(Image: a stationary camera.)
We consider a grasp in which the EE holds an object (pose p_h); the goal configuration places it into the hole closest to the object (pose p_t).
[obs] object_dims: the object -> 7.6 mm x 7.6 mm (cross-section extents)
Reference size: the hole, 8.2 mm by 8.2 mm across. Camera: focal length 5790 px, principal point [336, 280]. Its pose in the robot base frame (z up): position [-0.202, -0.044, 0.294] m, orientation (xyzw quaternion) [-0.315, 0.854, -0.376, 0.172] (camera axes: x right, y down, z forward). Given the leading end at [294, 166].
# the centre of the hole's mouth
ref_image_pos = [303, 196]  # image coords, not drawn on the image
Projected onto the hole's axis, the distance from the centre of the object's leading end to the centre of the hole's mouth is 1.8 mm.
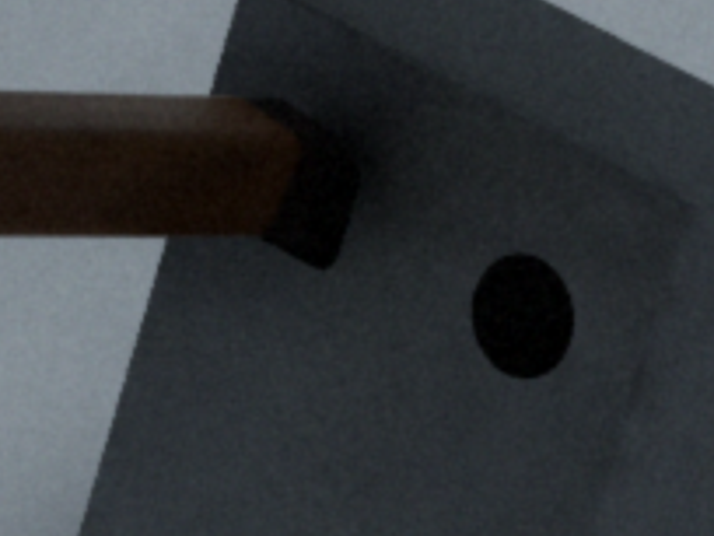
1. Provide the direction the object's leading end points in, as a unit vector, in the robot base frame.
[-0.02, -0.83, -0.55]
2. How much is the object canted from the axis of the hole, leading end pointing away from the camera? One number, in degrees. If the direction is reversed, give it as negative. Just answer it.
1
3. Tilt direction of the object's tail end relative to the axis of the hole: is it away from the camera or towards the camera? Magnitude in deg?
Towards, 1°
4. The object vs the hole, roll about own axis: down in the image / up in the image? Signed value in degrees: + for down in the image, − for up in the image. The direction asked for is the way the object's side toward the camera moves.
5
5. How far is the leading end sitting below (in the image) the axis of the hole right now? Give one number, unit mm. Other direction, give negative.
-2.1
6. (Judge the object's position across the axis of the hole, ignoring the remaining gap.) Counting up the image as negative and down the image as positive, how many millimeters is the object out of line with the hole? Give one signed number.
-2.1 mm
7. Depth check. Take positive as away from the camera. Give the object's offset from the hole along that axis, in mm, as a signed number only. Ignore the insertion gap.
-1.0
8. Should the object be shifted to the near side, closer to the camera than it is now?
No
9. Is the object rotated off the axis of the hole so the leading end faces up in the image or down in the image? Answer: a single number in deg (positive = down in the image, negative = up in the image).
4
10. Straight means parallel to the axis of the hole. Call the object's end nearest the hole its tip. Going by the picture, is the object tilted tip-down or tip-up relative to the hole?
tip-down
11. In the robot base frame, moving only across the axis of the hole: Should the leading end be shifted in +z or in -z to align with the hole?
-z
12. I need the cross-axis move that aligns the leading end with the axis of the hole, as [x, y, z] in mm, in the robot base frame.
[-0.1, 1.1, -2.0]
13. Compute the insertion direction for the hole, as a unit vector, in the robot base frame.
[0.00, -0.87, -0.49]
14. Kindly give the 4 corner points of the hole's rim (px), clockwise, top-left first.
[274, 115], [366, 165], [331, 278], [241, 227]
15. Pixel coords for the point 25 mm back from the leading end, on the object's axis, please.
[53, 163]
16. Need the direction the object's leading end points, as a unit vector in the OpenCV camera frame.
[0.60, -0.01, 0.80]
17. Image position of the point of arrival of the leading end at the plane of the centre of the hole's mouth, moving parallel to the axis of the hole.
[311, 164]
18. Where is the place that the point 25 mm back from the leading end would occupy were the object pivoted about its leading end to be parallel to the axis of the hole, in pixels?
[50, 193]
